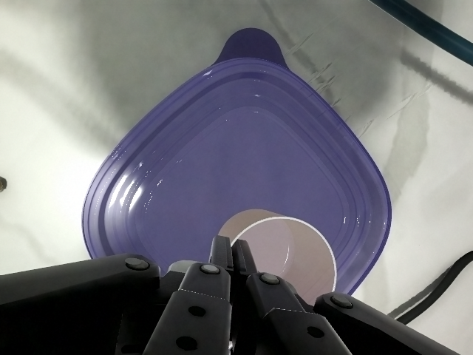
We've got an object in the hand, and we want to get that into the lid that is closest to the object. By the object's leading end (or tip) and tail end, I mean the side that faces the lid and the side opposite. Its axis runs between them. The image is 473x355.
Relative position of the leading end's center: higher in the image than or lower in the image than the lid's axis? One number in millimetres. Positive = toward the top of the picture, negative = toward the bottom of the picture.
-13
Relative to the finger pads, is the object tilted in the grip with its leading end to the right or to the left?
left
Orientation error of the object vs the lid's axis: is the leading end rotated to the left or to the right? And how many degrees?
right, 2°
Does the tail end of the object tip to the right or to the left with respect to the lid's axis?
left
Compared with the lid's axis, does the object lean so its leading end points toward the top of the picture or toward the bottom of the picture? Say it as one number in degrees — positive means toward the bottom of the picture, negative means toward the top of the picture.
+2
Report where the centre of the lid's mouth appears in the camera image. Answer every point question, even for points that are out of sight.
x=252, y=220
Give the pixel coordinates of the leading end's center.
x=254, y=248
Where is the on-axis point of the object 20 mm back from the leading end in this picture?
x=262, y=258
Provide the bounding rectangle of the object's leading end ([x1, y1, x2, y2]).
[214, 209, 291, 288]
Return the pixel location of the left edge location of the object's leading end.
x=214, y=250
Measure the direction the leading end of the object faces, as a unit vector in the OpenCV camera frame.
[-0.16, -0.01, 0.99]
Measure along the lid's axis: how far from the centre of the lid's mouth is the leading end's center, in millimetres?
15 mm
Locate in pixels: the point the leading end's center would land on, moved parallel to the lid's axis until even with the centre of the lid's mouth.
x=247, y=241
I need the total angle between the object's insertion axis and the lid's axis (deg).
3°
